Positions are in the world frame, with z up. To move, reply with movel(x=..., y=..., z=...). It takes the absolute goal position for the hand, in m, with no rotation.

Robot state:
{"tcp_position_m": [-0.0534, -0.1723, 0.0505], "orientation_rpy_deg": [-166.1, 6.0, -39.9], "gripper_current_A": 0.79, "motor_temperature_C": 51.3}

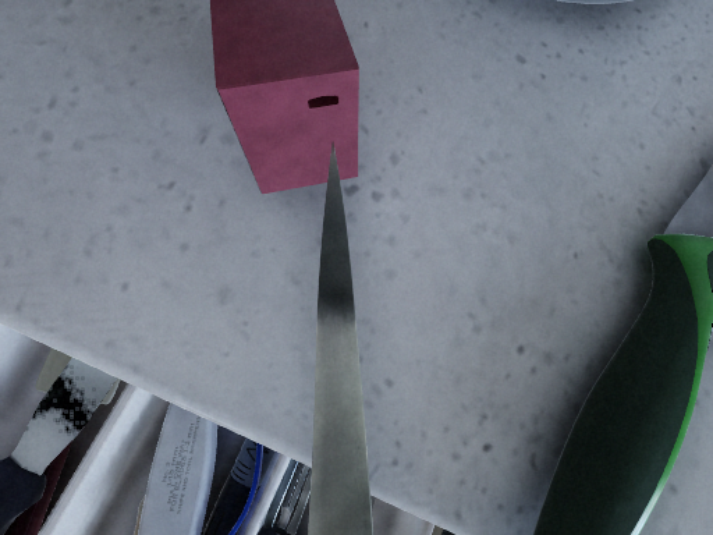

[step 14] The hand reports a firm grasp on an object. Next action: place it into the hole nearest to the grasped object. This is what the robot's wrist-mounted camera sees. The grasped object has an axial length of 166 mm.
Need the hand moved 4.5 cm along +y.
movel(x=-0.0534, y=-0.1273, z=0.0505)
